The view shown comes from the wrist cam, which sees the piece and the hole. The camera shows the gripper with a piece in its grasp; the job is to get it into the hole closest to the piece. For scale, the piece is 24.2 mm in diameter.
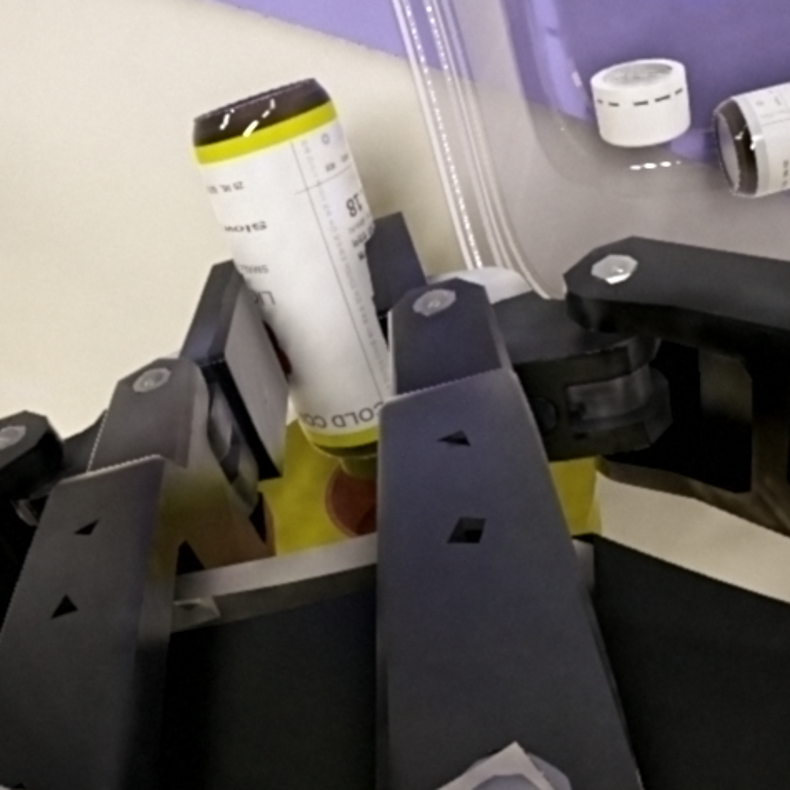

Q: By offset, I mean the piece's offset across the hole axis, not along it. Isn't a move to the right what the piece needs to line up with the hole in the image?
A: Yes
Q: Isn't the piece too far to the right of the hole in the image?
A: No
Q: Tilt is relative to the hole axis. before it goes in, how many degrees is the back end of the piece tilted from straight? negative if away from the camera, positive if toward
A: -7.6°
